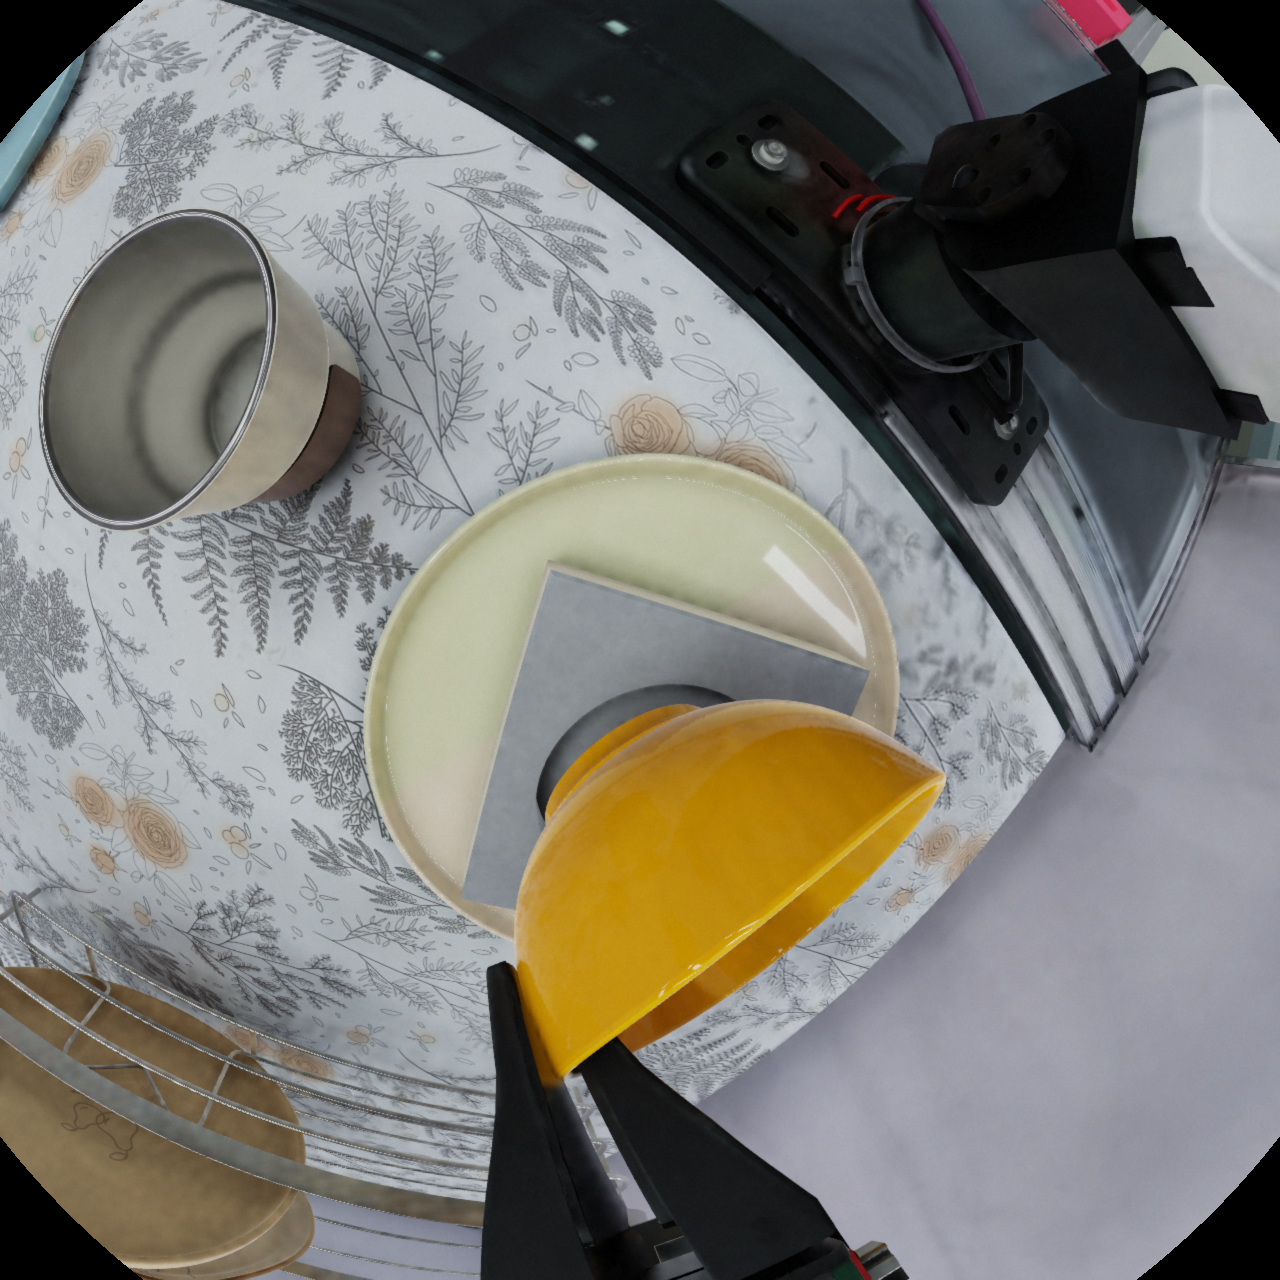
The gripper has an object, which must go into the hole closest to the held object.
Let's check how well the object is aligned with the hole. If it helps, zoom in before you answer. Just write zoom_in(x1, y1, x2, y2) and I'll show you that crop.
zoom_in(280, 340, 1010, 1070)
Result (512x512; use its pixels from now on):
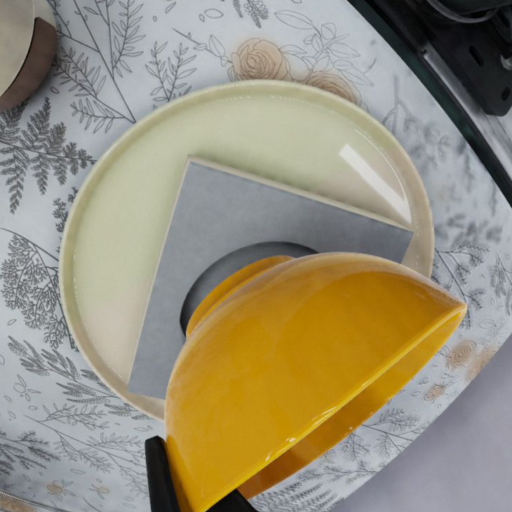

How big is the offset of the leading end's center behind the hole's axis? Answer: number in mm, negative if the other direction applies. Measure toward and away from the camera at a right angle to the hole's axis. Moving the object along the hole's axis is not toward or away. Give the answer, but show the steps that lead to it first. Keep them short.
Leading end at [247, 307], hole at [268, 324]
Gap along the axis ≈ 26.9 mm
Pushed straight in, it lands at [236, 278]
Its miss has a component of 54.3 px toward the viewer
Scale that way ≈ 1.86 px/mm
Offset = 54.3 / 1.86 = 29.2 mm
Answer: -29.2

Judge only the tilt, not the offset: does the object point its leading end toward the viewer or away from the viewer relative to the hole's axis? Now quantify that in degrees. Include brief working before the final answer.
If it were straight, the object would be seen about 31° from end-on
It's seen about 63° from end-on
Its tail end leans 63 - 31 = 32° away from the viewer, so its leading end points toward the viewer
Answer: toward, 32°

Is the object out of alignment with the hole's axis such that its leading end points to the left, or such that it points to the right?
left

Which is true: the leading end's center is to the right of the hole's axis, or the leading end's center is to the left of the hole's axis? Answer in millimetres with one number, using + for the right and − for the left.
-5.6

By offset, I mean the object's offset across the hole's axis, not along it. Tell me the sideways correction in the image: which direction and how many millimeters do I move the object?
Right, 5.6 mm
